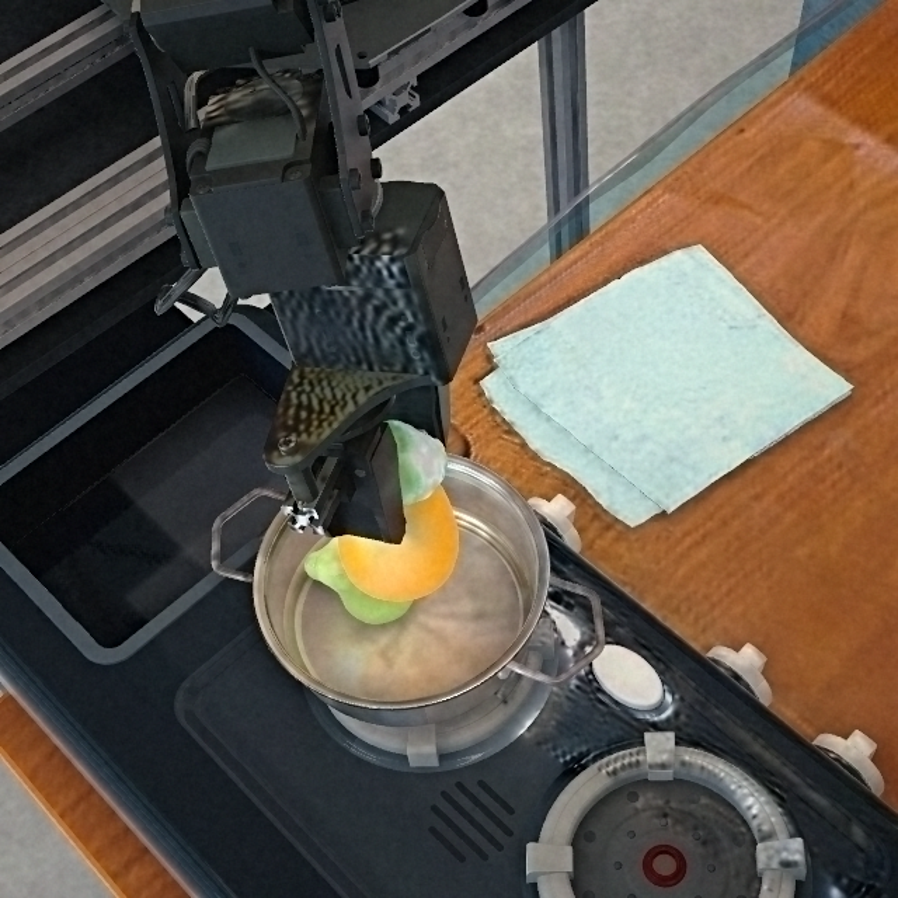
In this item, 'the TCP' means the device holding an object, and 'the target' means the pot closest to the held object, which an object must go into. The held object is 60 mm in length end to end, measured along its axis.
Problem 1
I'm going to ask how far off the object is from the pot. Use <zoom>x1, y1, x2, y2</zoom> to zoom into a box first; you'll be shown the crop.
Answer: <zoom>220, 390, 700, 870</zoom>
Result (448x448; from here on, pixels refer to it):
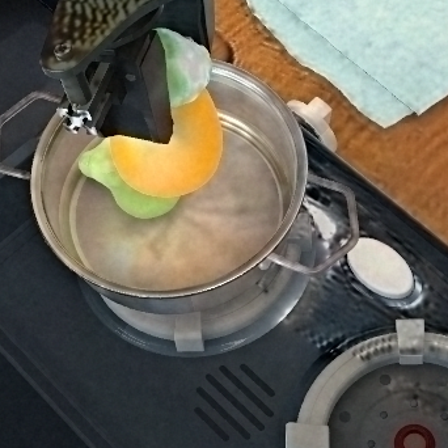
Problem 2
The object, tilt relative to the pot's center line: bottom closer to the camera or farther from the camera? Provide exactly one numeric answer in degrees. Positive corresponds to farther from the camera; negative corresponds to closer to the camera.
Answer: -5
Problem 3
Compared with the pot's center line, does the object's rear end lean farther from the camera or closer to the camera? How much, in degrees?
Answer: 5° farther
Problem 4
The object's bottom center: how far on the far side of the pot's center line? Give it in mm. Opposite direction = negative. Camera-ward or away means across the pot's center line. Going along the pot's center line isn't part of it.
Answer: -0.5
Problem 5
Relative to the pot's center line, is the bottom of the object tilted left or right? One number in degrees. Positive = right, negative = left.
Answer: -6
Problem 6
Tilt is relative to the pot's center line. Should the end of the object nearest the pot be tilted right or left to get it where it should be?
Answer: right
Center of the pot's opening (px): (167, 169)
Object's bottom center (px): (167, 156)
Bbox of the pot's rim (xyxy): [36, 61, 300, 290]
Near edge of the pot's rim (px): (194, 287)
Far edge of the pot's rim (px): (143, 64)
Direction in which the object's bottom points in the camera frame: [0.01, 0.66, 0.75]
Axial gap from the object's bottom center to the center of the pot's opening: 9.4 mm
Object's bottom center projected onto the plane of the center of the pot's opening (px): (170, 170)
